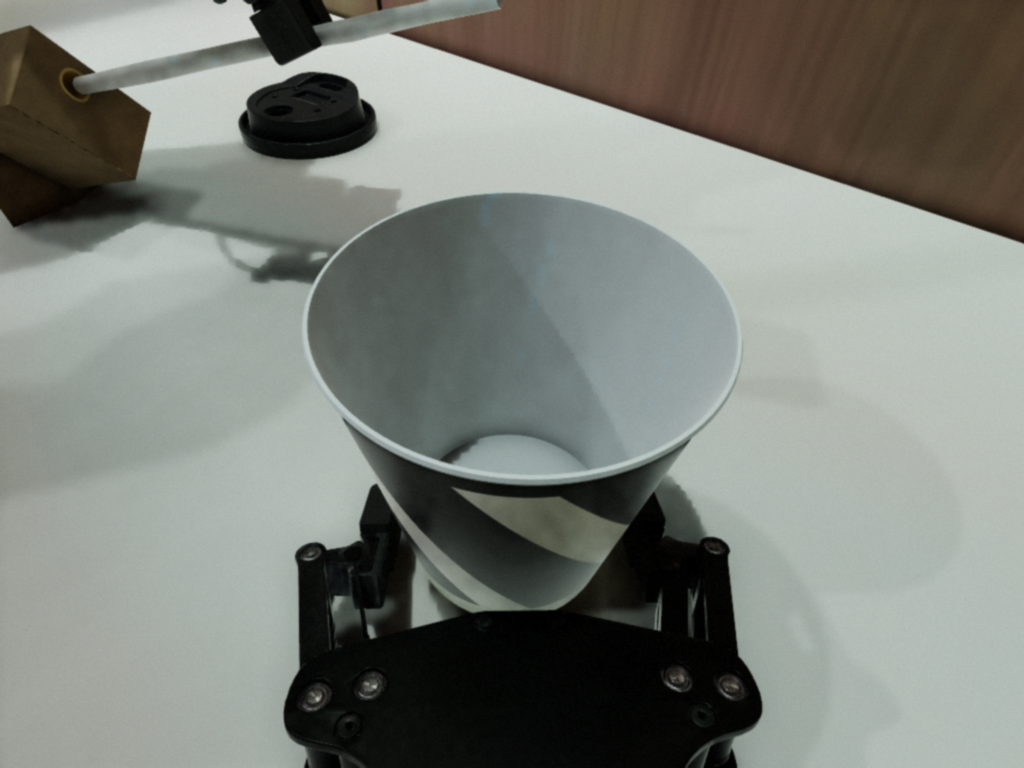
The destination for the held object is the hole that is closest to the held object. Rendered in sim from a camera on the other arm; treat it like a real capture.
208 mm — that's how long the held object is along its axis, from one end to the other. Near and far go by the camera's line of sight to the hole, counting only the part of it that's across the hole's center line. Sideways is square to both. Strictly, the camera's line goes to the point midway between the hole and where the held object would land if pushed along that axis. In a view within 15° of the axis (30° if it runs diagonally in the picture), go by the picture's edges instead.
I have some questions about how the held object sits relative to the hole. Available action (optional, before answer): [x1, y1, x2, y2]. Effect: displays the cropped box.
[50, 40, 150, 140]
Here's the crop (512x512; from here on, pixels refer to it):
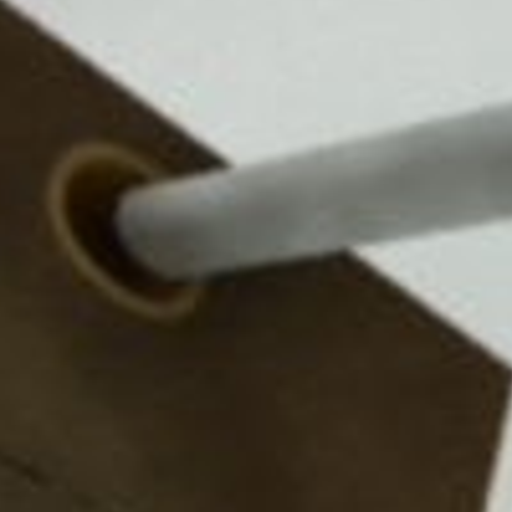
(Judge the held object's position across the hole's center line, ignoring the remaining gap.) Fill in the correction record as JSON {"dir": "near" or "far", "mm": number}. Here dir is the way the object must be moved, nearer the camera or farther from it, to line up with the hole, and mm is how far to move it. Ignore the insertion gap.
{"dir": "near", "mm": 2.2}
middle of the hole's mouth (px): (131, 231)
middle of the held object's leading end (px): (160, 233)
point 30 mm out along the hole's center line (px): (369, 177)
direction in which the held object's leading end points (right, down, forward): [-0.95, -0.02, 0.31]
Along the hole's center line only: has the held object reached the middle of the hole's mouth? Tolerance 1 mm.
yes
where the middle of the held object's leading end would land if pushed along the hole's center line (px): (156, 234)
